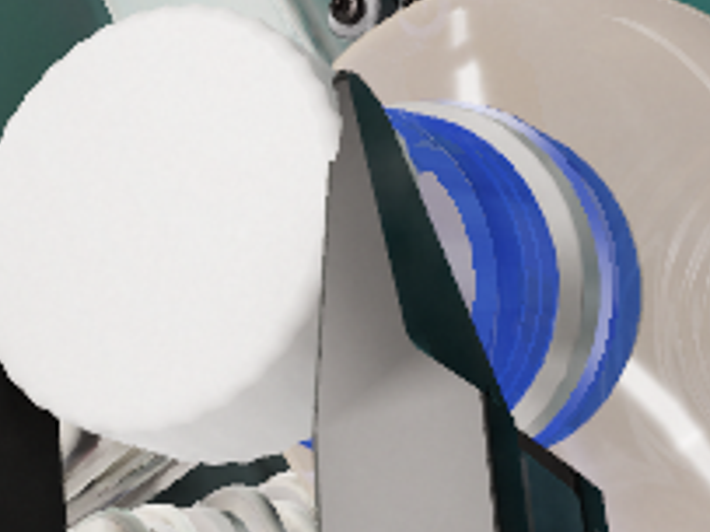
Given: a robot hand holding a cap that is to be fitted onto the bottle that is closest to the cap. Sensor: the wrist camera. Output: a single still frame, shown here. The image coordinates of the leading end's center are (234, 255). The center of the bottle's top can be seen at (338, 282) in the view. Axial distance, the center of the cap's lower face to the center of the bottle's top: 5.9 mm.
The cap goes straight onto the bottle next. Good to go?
Not yet. Tilt the cap's rear end 13 deg toward the bottom of the picture and 3 deg away from the viewer, pivoting on its leading end. Shift the cap 1.8 mm toward the bottom of the picture and 7.1 mm toward the viewer. Then push it straight on.
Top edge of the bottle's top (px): (345, 111)
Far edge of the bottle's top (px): (200, 274)
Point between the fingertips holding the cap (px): (177, 141)
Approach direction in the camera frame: [0.65, 0.09, 0.75]
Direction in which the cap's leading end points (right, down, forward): [0.58, 0.31, 0.76]
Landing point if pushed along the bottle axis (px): (271, 258)
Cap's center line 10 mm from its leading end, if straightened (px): (164, 251)
